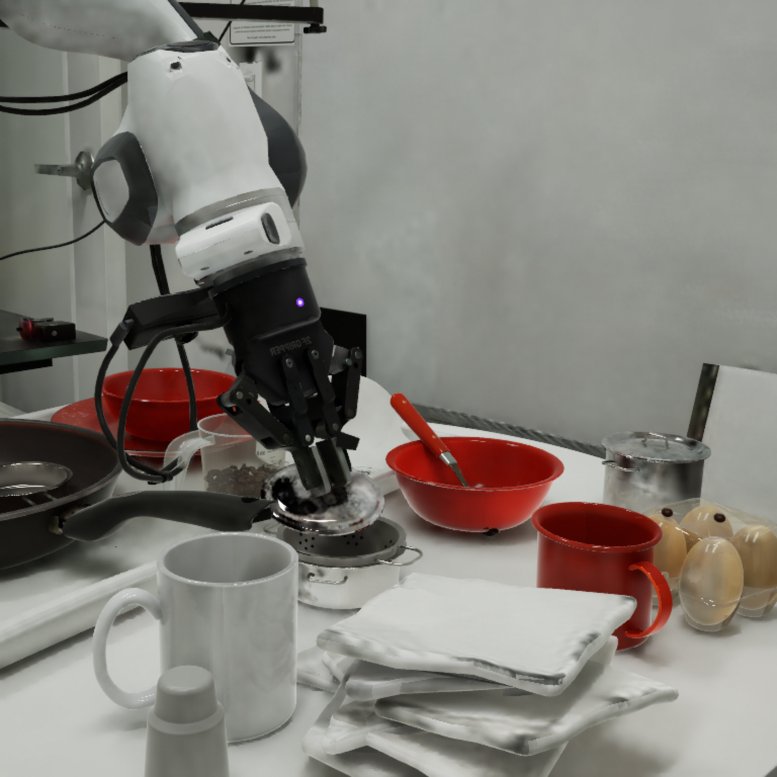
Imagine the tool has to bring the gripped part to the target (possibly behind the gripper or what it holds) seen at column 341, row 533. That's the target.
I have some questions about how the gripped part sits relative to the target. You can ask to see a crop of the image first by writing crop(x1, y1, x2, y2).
crop(220, 380, 480, 640)
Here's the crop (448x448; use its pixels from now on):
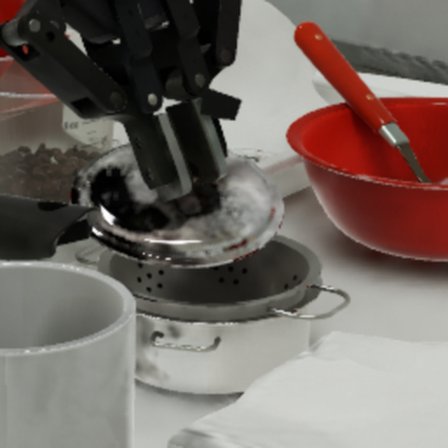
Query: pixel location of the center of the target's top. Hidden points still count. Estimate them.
(209, 263)
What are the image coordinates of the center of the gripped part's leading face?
(177, 202)
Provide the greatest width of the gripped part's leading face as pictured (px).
214
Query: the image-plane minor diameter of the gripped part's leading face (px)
126
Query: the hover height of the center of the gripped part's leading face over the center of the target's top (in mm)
22.1
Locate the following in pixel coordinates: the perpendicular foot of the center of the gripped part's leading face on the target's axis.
(210, 216)
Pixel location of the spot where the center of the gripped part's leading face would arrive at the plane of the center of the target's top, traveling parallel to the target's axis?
(176, 248)
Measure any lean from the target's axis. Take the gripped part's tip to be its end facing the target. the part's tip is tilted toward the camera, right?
no
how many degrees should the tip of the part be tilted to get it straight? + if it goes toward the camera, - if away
+17°
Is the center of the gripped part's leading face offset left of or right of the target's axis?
Left
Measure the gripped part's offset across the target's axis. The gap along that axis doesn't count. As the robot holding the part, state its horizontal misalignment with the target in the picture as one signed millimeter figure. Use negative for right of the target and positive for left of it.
+14.9 mm
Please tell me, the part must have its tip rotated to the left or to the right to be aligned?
To the right.
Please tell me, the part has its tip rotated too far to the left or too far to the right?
Too far to the left.
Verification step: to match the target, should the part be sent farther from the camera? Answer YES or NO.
NO
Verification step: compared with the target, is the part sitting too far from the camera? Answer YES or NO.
YES
